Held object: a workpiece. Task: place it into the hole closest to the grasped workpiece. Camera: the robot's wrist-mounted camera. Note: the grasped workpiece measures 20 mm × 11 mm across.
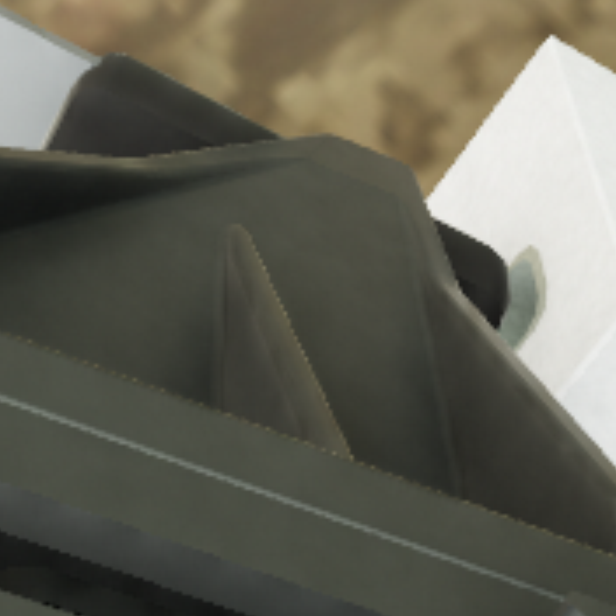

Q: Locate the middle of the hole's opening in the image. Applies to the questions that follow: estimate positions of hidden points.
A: (484, 343)
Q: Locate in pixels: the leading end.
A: (481, 343)
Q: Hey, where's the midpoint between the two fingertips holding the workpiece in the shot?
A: (317, 233)
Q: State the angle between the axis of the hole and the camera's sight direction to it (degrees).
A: 65.2°
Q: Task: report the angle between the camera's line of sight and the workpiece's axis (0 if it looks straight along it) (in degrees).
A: 74.7°
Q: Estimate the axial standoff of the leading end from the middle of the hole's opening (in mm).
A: 1.8 mm
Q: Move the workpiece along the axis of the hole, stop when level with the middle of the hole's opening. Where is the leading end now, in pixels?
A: (494, 350)
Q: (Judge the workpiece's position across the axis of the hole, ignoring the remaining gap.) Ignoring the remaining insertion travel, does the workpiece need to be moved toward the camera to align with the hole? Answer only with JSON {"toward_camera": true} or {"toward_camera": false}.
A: {"toward_camera": false}
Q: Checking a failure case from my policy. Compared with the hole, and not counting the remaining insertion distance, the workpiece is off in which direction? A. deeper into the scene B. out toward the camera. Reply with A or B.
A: B
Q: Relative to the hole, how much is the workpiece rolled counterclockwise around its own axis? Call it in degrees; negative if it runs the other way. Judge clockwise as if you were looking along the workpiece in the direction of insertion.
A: -0.6
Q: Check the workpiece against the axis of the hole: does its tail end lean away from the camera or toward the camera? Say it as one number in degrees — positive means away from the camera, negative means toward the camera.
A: 9.4
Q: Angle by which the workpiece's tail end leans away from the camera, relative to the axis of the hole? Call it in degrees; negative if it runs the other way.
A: 9.4
